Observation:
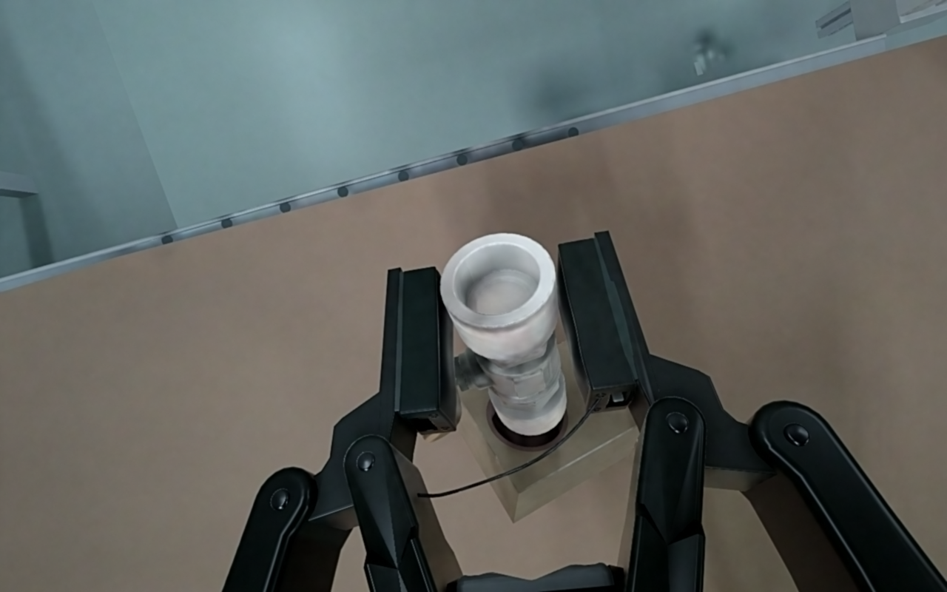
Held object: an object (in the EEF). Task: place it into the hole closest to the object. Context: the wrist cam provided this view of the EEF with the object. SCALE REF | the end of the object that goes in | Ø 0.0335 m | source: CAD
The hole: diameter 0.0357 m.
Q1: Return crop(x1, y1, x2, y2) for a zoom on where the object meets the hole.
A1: crop(290, 10, 740, 460)
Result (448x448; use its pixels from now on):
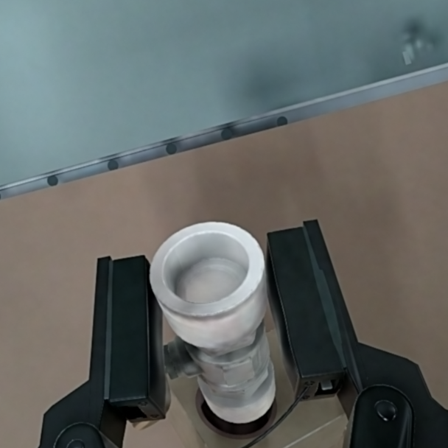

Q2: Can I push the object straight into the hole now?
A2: Not yet. Swing the object's tail end 9 deg to the right and 17 deg away from the viewer, pivoting on its leading end. Then slide it straight in.

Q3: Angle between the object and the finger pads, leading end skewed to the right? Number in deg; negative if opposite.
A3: 1
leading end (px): (239,387)
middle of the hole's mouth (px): (236,401)
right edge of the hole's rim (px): (272,409)
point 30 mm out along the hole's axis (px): (242,363)
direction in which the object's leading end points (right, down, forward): [0.20, 0.55, 0.81]
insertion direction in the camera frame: [-0.02, 0.75, 0.66]
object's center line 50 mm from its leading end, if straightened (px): (251,313)
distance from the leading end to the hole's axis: 0.7 mm
